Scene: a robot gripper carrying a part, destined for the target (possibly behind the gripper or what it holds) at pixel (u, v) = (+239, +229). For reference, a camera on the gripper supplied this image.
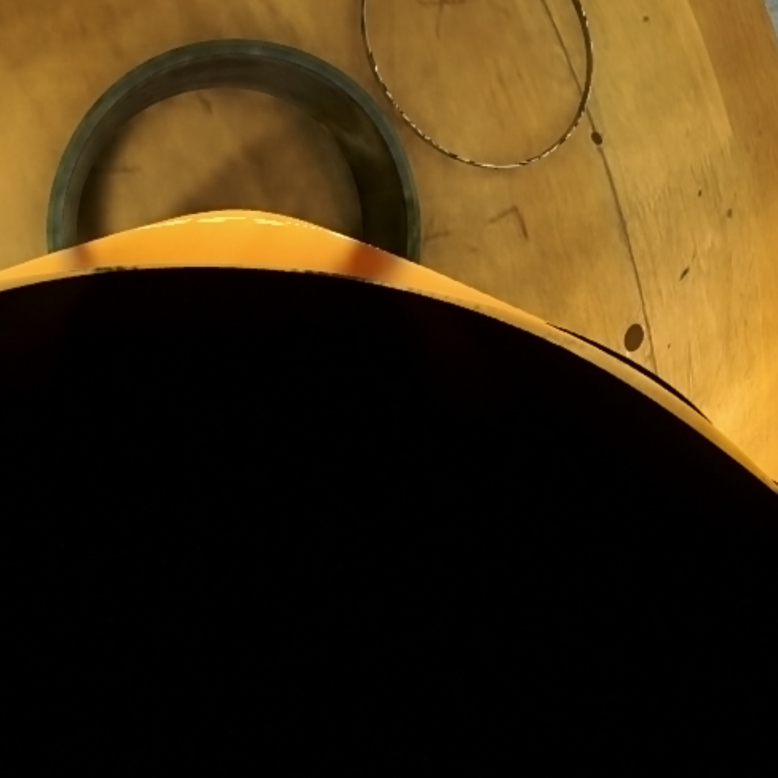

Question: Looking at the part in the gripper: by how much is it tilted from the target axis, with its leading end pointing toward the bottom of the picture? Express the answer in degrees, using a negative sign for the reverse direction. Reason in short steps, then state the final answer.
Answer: Leading end at [237, 384]
50 mm back along its center line: [232, 511]
If it were straight, that would be at [275, 507]
The difference has a component of 2.6 px toward the bottom of the picture
At about 6.75 px/mm, that's 2.6 / 6.75 = 0.4 mm
Its tail end leans asin(0.4 / 50) = 0° that way
So: 0

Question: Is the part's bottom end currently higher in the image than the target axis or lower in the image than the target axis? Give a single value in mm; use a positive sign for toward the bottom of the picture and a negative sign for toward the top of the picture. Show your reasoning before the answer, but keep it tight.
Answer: Leading end at [237, 384], target at [239, 229]
Gap along the axis ≈ 6.2 mm
Pushed straight in, it lands at [234, 375]
Its miss has a component of 146.9 px toward the bottom of the picture
Scale that way ≈ 4.65 px/mm
Offset = 146.9 / 4.65 = 31.6 mm
So: +31.6

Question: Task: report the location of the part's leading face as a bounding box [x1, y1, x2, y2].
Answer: [83, 225, 392, 518]

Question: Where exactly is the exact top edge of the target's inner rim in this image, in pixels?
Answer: [240, 51]

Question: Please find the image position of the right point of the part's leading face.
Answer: [392, 380]
